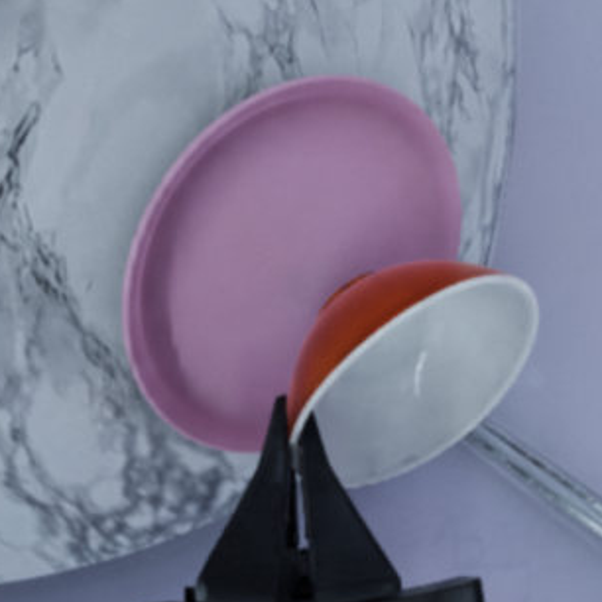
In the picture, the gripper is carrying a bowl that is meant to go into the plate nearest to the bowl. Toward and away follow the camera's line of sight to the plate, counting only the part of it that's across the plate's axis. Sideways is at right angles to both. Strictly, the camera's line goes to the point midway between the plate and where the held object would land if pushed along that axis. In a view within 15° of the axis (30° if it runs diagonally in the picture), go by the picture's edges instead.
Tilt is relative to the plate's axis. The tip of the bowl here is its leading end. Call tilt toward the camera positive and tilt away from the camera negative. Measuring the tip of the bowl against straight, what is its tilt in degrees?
-8°

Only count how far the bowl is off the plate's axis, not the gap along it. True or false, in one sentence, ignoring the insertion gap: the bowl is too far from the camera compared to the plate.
True, it is too far from the camera.

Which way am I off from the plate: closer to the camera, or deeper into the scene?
Deeper into the scene.

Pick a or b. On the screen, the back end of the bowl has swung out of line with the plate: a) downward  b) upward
a

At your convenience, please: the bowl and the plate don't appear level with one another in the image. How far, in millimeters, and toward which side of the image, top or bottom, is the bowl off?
Toward the bottom, 3.3 mm
